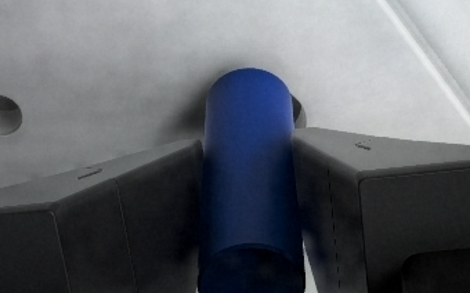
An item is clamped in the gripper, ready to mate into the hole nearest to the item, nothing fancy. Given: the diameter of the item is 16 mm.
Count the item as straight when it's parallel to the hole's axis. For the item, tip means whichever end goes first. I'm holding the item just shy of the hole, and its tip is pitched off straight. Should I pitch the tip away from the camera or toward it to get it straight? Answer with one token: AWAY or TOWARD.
AWAY
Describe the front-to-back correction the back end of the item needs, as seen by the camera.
Leaning toward the camera
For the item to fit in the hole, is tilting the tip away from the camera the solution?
Yes
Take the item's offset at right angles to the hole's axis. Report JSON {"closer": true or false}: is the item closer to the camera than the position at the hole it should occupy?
{"closer": true}
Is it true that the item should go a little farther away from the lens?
Yes
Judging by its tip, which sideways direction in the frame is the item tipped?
Right
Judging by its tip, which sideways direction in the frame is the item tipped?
Right
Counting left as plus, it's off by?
1.7 mm
